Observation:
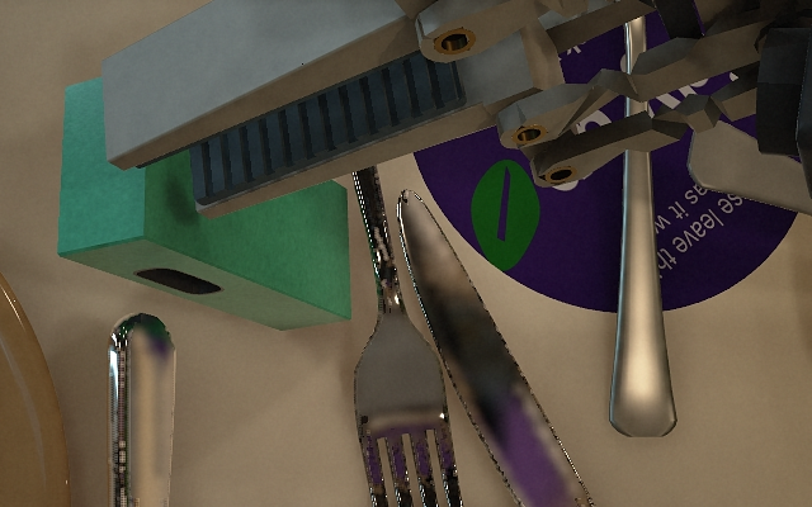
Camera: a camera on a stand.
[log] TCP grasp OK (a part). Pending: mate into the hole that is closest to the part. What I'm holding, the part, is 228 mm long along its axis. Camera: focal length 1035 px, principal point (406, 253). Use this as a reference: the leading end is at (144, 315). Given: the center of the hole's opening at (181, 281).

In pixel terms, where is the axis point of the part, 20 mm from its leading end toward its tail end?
(141, 408)
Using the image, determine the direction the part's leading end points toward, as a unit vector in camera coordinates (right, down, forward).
[-0.04, -0.96, 0.27]
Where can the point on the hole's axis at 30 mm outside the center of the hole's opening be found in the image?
(179, 419)
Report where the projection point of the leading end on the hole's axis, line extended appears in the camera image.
(181, 312)
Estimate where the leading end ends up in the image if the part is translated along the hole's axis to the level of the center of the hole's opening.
(144, 284)
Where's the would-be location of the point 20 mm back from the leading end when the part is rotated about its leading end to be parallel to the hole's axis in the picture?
(142, 407)
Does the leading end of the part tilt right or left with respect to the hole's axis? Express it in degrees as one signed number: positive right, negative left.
0
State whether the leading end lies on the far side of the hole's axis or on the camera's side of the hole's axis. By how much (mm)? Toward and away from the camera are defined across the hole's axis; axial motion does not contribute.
2.6 mm to the far side
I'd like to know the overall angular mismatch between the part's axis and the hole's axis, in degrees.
1
